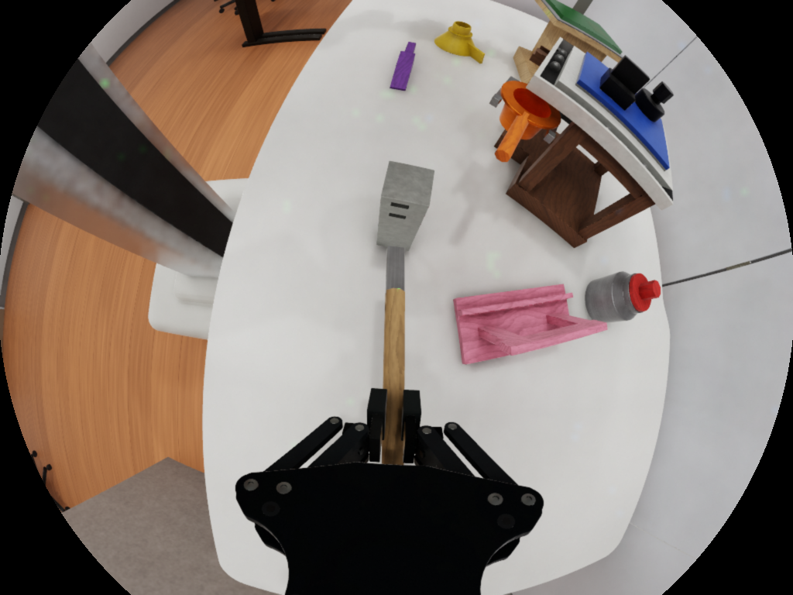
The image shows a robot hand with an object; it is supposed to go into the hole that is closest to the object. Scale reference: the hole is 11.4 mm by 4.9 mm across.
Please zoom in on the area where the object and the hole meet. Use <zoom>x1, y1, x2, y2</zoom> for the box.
<zoom>320, 180, 460, 320</zoom>
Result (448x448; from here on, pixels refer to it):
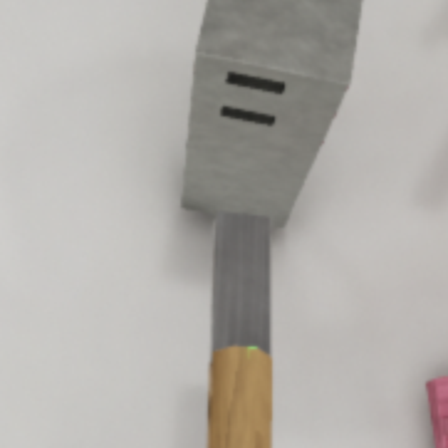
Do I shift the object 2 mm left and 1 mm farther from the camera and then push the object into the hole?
No. Swing the object's back end 8° left and 14° farther from the camera, pivoting on its leading end. Twist it 4° counterclockwise, as seen from its back end. Then make that move, and guide it straight in.
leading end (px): (242, 217)
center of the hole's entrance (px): (255, 82)
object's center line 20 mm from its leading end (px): (240, 315)
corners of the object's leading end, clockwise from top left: (216, 209), (271, 215), (267, 225), (213, 220)
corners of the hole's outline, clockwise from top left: (227, 71), (286, 83), (282, 94), (225, 83)
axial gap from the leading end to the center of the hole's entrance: 28 mm
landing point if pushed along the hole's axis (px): (267, 83)
